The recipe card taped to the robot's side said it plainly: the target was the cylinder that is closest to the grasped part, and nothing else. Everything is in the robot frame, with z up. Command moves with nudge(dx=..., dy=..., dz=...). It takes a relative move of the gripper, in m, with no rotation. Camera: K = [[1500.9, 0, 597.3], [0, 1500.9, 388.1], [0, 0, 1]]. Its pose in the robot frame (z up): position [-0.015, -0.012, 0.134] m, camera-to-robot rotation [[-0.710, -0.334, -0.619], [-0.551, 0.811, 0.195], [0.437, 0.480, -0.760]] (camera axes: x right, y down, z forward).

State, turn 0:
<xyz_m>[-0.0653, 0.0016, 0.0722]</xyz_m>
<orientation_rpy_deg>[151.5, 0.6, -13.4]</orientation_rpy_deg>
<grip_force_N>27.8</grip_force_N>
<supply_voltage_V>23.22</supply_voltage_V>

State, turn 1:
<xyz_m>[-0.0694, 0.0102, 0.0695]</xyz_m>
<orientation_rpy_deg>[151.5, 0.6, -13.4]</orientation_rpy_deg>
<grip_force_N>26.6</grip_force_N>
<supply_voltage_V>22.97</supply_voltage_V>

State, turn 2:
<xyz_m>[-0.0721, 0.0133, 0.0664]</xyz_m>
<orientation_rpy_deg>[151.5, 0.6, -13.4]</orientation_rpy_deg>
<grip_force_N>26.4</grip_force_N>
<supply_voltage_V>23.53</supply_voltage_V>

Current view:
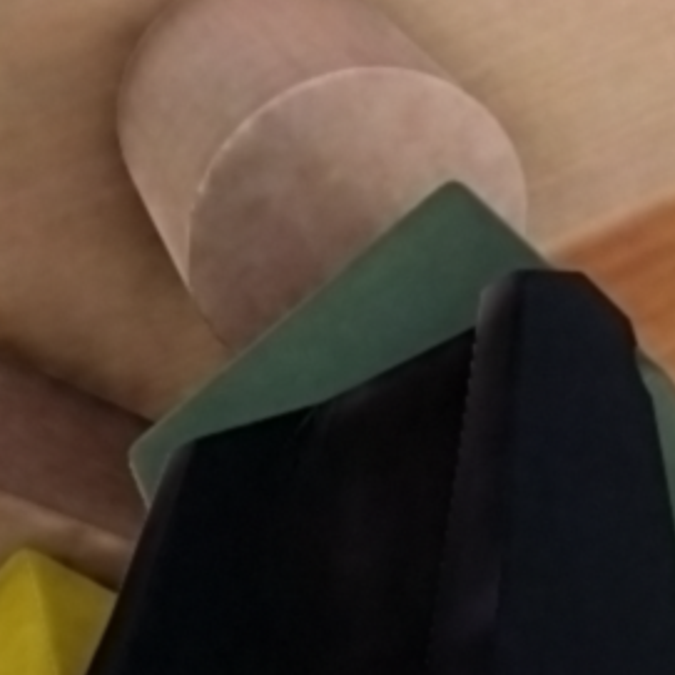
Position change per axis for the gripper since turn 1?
[-0.0027, 0.0031, -0.0031]
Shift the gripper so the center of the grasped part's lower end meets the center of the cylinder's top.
nudge(dx=-0.0012, dy=-0.0061, dz=-0.0212)
